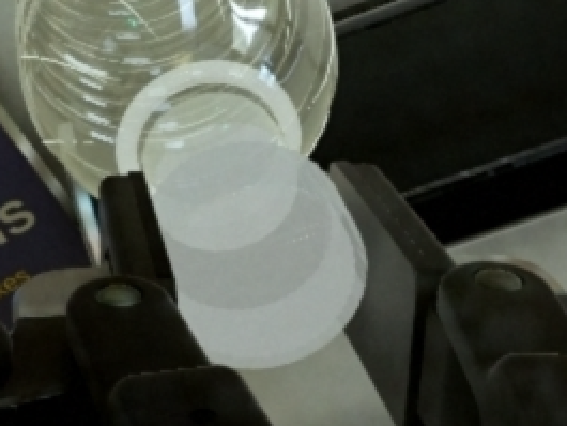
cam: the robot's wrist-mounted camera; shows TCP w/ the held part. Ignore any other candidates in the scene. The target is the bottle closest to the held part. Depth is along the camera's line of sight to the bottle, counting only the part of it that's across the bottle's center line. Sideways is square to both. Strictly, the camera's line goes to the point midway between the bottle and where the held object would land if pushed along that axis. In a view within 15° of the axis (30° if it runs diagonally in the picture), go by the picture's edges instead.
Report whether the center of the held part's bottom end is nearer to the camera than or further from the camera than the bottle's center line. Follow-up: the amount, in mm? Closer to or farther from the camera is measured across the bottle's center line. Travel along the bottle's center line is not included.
nearer, 5 mm
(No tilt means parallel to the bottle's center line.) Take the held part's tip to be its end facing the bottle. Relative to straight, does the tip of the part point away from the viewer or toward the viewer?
away
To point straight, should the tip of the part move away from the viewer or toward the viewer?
toward
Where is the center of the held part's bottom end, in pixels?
x=242, y=233
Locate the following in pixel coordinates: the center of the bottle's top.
x=224, y=188
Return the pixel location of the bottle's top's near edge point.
x=201, y=127
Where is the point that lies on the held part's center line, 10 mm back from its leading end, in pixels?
x=256, y=268
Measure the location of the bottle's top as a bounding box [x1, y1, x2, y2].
[150, 122, 298, 251]
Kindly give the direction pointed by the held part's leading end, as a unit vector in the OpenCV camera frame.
[-0.02, -0.38, 0.93]
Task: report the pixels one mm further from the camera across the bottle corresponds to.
5.3
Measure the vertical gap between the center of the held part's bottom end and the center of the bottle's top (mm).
21 mm
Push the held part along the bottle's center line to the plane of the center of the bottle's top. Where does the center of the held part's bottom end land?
x=215, y=163
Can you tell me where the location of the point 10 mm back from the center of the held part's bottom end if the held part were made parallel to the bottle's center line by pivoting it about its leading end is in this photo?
x=257, y=272
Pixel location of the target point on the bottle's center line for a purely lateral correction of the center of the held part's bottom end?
x=251, y=260
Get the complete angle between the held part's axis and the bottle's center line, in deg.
4°
